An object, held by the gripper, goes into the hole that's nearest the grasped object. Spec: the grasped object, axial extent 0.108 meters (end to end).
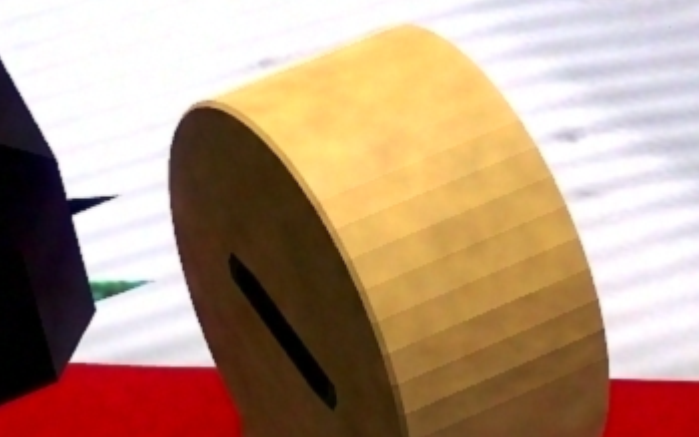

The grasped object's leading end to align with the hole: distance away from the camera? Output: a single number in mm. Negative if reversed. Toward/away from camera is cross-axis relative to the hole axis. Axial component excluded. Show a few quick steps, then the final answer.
Leading end at (142, 236), hole at (281, 330)
Gap along the axis ≈ 8.4 mm
Pushed straight in, it lands at (203, 211)
Its miss has a component of 26.4 px further from the camera
Scale that way ≈ 2.79 px/mm
Offset = 26.4 / 2.79 = 9.5 mm
Answer: -9.5
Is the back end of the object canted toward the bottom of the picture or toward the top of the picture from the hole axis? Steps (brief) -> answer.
Leading end at (142, 236)
10 mm back along its center line: (64, 252)
If it were straight, that would be at (67, 266)
The difference has a component of 14.7 px toward the top of the picture
At about 8.45 px/mm, that's 14.7 / 8.45 = 1.7 mm
Its back end leans asin(1.7 / 10) = 10° that way, so its leading end points toward the bottom of the picture
Answer: Up
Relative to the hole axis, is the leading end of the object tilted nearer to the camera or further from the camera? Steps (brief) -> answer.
If it were straight, the object would be seen about 72° from end-on
It's seen about 70° from end-on
Its back end leans 72 - 70 = 2° nearer to the camera, so its leading end points further from the camera
Answer: Further
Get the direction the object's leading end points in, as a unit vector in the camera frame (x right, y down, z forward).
[0.94, -0.19, 0.29]
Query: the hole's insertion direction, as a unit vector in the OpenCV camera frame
[0.90, -0.36, 0.26]
